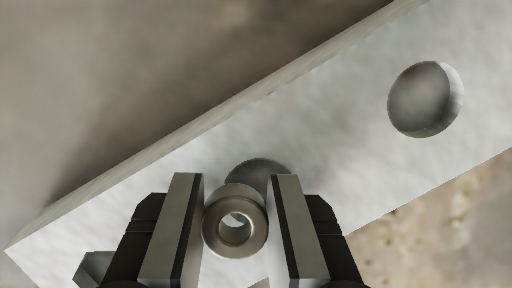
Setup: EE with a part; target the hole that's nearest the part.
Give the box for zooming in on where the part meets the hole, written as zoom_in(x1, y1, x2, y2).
zoom_in(130, 48, 370, 288)
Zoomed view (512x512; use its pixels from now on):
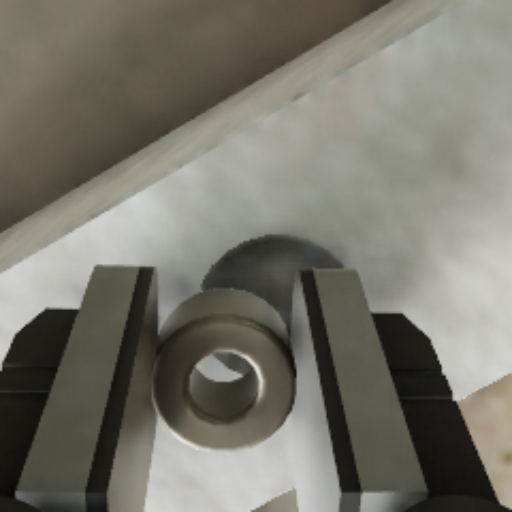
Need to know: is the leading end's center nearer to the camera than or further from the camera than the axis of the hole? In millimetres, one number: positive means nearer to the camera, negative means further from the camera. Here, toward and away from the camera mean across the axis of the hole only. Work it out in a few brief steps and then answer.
Leading end at (224, 350), hole at (276, 310)
Gap along the axis ≈ 2.1 mm
Pushed straight in, it lands at (223, 342)
Its miss has a component of 26.5 px further from the camera
Scale that way ≈ 7.03 px/mm
Offset = 26.5 / 7.03 = 3.8 mm
Final answer: -3.8
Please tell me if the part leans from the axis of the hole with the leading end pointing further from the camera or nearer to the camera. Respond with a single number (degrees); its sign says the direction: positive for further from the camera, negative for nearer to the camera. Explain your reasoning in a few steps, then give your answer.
Leading end at (224, 350)
10 mm back along its center line: (223, 384)
If it were straight, that would be at (225, 392)
The difference has a component of 8.3 px nearer to the camera
At about 7.7 px/mm, that's 8.3 / 7.7 = 1.1 mm
Its back end leans asin(1.1 / 10) = 6° that way, so its leading end points further from the camera
Final answer: 6
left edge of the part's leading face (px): (156, 357)
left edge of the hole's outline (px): (196, 319)
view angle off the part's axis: 22 degrees
